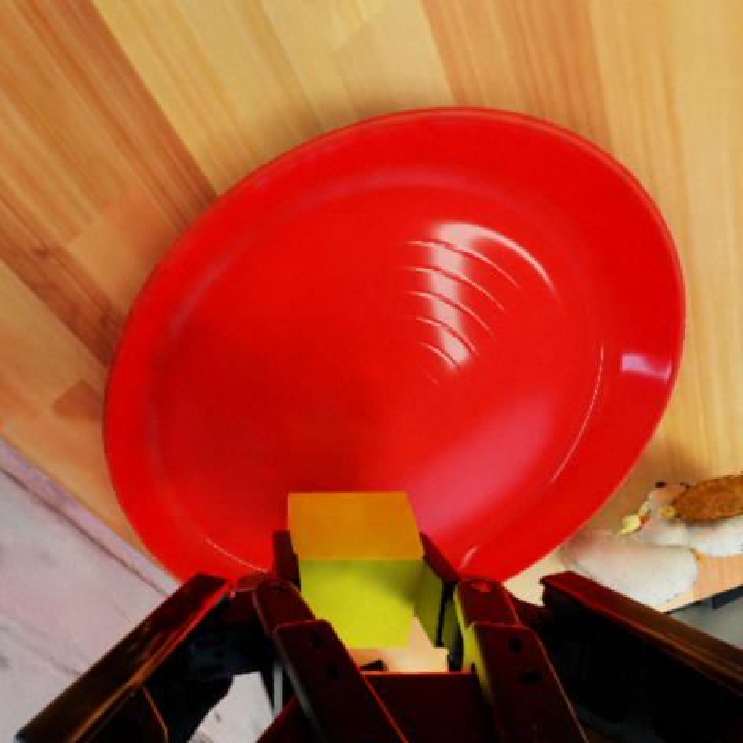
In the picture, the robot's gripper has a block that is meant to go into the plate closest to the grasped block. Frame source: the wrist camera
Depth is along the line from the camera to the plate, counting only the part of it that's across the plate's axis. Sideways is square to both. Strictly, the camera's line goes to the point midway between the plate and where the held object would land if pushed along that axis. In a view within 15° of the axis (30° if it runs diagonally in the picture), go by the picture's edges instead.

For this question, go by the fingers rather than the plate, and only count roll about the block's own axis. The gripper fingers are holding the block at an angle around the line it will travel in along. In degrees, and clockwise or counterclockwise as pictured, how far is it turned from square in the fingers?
2 degrees, clockwise
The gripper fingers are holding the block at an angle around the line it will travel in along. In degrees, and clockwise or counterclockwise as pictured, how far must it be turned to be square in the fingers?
2 degrees, counterclockwise
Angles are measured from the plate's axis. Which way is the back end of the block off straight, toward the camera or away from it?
Toward the camera, by 8°.
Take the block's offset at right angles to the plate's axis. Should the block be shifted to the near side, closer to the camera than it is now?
Yes
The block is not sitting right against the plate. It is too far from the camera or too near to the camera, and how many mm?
Too far from the camera, by 22.0 mm.
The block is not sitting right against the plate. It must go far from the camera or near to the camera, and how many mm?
Near to the camera, by 22.0 mm.
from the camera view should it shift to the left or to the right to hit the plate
to the right
